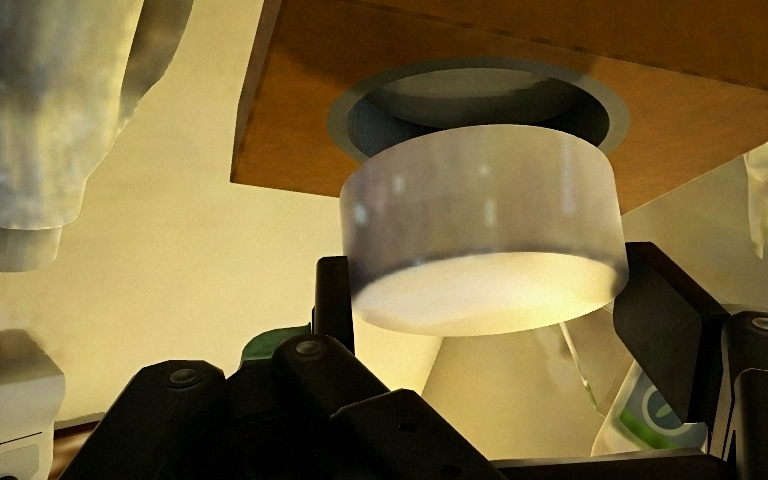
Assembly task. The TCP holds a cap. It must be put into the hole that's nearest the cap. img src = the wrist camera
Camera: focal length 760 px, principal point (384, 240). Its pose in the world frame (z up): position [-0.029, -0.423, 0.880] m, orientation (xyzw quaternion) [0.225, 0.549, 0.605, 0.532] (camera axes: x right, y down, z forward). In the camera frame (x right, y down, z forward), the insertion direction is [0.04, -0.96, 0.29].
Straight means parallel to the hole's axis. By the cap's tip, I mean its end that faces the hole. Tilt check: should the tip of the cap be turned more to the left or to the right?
right
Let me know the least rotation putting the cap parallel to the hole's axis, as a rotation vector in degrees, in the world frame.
[2, 8, 2]
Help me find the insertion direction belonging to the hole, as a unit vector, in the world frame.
[0.61, 0.00, -0.79]
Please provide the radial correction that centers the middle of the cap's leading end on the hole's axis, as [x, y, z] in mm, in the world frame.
[7.8, 6.7, 6.0]
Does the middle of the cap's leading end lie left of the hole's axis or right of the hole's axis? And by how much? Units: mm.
0.2 mm left
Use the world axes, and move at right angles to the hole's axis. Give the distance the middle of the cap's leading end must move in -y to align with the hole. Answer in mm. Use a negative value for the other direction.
-6.7
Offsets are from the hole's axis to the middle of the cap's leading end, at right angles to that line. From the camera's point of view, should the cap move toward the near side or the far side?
Toward the far side.
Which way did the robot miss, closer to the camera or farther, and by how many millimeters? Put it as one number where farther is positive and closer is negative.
-11.9 mm
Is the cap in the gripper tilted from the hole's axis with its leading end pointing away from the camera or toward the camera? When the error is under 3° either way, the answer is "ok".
Away
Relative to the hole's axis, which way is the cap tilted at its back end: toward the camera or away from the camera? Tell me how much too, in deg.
5° toward
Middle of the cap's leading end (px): (473, 190)
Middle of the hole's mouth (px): (474, 133)
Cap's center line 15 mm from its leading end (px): (480, 251)
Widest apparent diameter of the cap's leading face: 273 px
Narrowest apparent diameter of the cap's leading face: 117 px
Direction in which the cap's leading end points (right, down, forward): [-0.06, -0.92, 0.38]
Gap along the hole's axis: 19.9 mm
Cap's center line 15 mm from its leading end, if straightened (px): (472, 253)
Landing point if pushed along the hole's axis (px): (474, 112)
